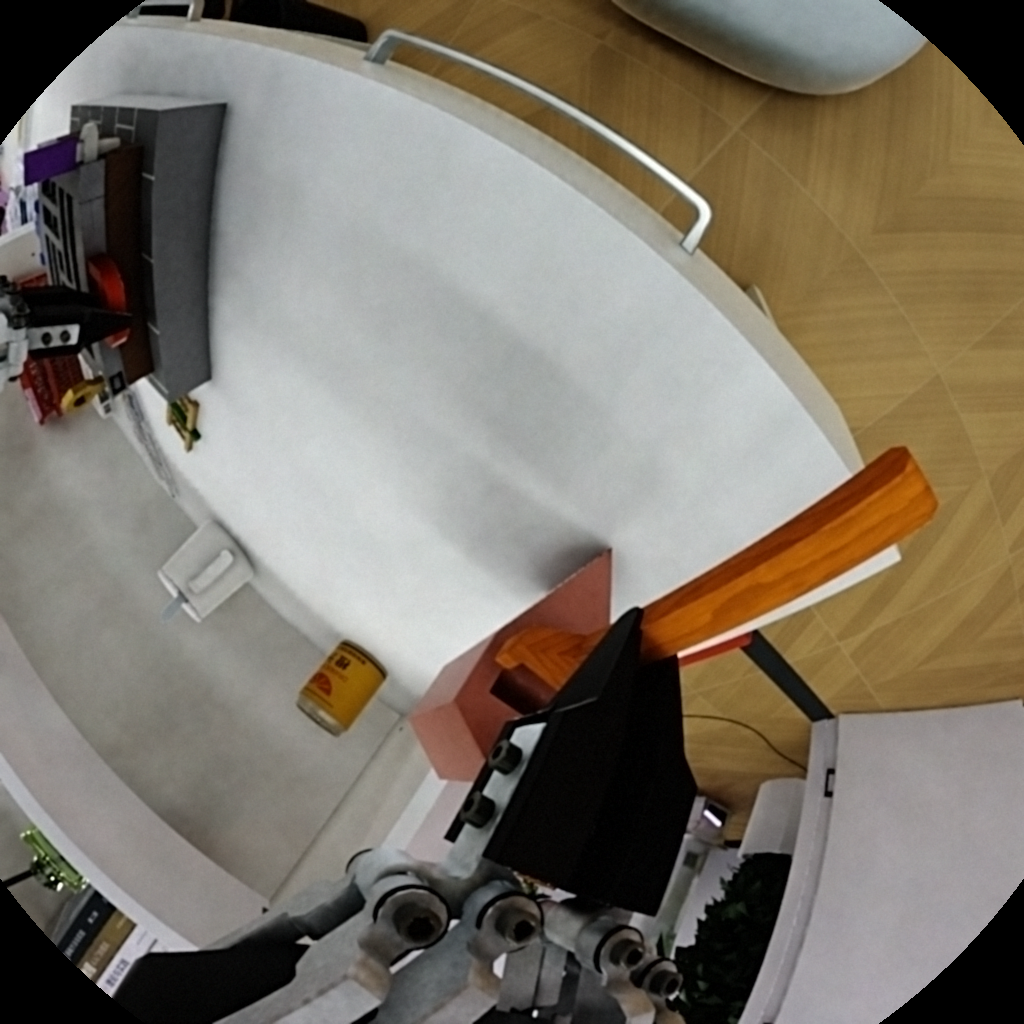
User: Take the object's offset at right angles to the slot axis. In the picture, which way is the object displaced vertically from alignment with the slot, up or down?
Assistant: Up
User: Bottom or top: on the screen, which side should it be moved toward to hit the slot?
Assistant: bottom
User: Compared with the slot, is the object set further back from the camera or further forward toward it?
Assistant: Further forward
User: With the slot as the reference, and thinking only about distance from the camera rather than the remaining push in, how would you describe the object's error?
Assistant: Closer to the camera than the target
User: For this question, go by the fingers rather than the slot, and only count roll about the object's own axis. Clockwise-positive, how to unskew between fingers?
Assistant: -5°
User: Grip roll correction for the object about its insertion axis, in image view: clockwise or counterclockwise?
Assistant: counterclockwise
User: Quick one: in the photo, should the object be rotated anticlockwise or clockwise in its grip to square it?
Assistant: It should be rotated anticlockwise in its grip.
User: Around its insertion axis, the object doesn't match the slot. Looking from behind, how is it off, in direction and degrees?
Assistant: Clockwise by 4°
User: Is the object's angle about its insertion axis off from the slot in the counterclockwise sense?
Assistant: No.
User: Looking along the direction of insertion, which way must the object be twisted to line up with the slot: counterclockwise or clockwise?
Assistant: counterclockwise
